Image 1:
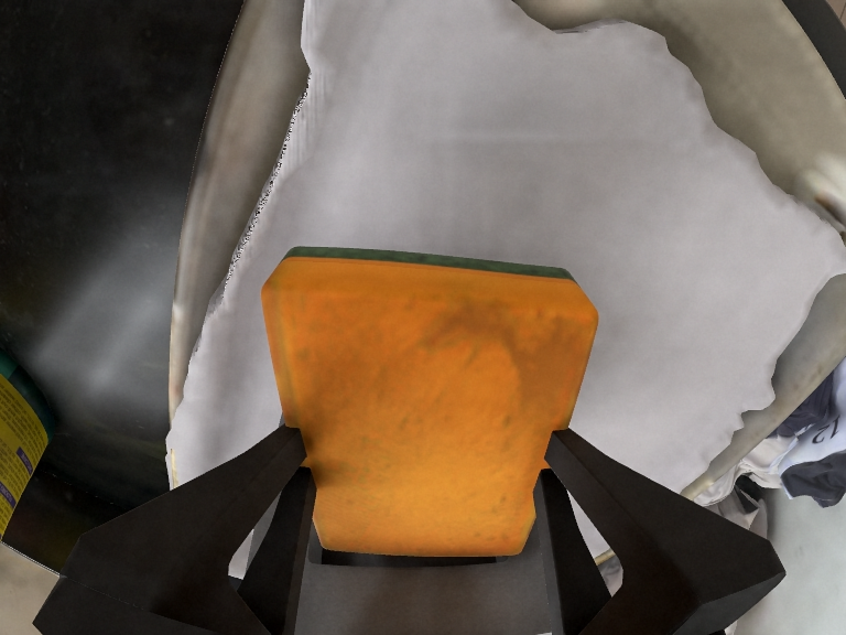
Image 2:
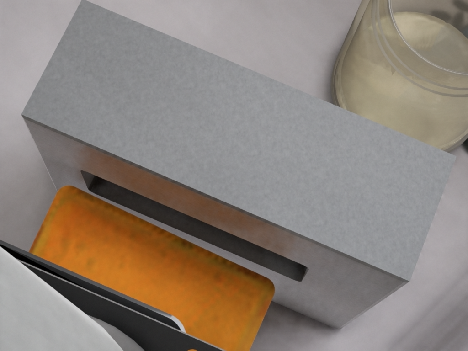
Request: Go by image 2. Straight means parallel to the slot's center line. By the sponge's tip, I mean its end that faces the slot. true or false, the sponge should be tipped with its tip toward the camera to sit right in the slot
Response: false
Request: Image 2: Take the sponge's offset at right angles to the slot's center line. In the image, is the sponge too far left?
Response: Yes
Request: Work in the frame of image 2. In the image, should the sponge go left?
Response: No
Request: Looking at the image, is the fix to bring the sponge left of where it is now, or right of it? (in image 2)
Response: The fix is to bring it right.
